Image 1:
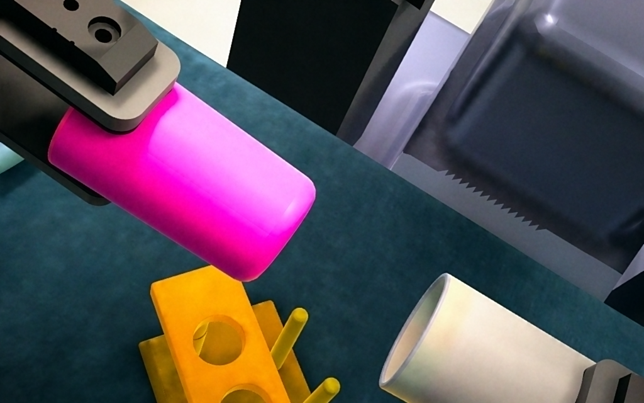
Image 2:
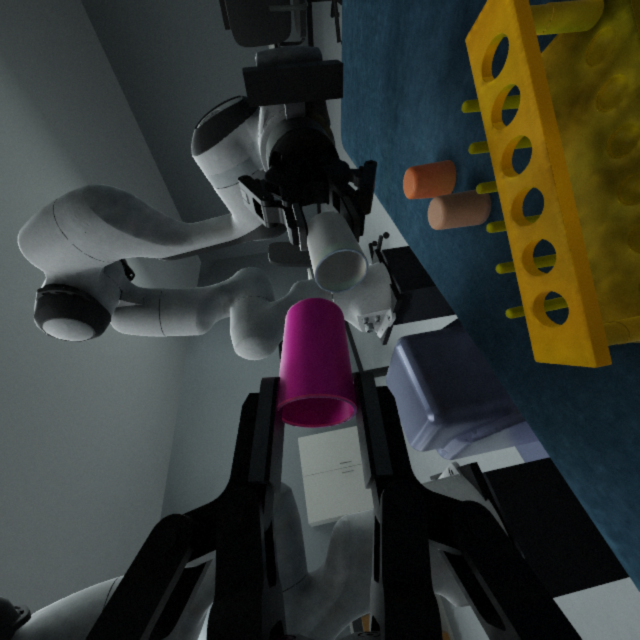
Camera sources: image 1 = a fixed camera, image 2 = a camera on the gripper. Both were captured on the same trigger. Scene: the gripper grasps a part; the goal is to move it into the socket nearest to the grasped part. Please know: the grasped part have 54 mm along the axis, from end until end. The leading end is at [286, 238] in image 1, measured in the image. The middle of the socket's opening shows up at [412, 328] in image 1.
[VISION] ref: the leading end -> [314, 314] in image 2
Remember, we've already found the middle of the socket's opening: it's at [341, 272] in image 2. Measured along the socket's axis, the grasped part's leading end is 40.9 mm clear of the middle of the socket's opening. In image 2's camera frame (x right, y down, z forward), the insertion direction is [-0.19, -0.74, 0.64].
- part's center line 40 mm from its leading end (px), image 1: [148, 138]
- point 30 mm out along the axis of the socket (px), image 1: [318, 271]
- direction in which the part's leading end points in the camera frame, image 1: [0.80, 0.59, 0.08]
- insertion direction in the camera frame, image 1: [0.86, 0.52, -0.04]
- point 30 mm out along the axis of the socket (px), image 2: [354, 305]
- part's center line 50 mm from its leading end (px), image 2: [317, 407]
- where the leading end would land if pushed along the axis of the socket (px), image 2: [303, 265]
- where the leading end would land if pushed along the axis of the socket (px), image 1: [433, 328]
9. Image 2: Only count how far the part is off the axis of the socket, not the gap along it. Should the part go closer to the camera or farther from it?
Farther
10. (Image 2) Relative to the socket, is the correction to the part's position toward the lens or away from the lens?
Away from the lens
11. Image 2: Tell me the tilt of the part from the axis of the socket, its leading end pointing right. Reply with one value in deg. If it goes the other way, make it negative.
+9
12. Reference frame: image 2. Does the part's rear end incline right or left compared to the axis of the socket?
left
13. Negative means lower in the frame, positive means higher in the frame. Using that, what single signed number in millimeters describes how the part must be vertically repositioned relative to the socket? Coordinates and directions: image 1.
-2.9 mm
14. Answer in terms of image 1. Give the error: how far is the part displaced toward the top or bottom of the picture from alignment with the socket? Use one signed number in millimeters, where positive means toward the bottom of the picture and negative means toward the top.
-2.9 mm
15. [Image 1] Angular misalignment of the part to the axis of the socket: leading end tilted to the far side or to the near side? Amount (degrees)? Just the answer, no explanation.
far side, 7°
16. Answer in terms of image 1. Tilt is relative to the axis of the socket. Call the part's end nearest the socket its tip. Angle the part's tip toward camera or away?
toward
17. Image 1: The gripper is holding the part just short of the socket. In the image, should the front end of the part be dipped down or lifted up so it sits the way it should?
up
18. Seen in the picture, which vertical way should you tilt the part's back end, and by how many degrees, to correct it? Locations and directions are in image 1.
Down, 5°
